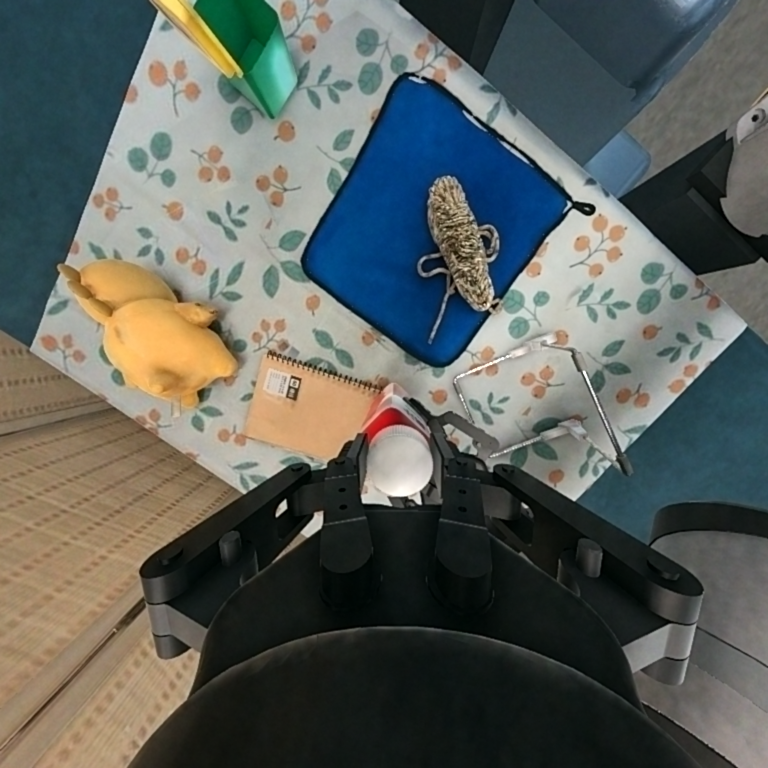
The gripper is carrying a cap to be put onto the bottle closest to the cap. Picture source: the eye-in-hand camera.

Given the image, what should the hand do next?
Shift the cap 5.2 mm to the left and 19.5 mm away from the viewer. Then guide it straight on.

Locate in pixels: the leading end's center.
x=399, y=454

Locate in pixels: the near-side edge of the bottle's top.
x=391, y=453

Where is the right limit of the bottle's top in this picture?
x=415, y=476

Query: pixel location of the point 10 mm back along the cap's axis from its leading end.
x=399, y=461

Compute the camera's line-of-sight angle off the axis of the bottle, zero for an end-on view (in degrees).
31.2°

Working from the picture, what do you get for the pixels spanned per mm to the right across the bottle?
1.4

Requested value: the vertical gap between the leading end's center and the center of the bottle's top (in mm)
6.3 mm

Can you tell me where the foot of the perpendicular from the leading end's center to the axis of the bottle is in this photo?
x=391, y=480

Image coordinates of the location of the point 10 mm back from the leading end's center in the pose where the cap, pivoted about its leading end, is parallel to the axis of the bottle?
x=399, y=461

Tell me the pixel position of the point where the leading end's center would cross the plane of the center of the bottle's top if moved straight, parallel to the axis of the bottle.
x=398, y=450
